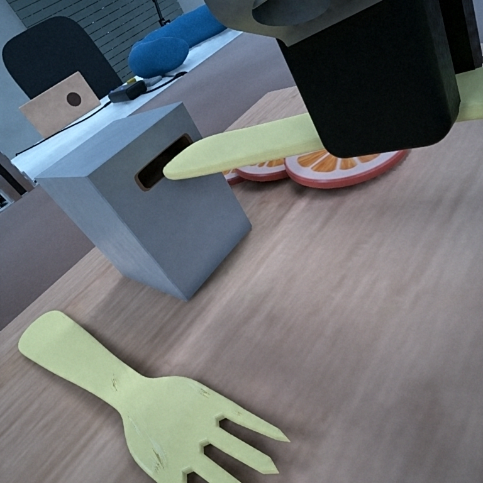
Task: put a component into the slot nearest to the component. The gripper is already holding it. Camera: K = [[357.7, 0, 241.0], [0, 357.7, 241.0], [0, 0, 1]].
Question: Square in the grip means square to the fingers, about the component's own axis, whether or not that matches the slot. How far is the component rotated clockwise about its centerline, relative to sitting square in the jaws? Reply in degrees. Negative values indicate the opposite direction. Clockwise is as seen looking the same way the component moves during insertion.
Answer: 0

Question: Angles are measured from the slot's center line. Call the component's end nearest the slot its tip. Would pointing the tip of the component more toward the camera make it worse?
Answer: No

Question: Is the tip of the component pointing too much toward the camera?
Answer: No

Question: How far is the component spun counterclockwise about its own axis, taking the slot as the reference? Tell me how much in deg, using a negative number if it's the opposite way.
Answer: -1
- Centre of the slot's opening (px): [166, 161]
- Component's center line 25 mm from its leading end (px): [219, 150]
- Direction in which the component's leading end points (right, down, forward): [-0.66, -0.04, 0.75]
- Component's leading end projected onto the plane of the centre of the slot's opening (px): [166, 161]
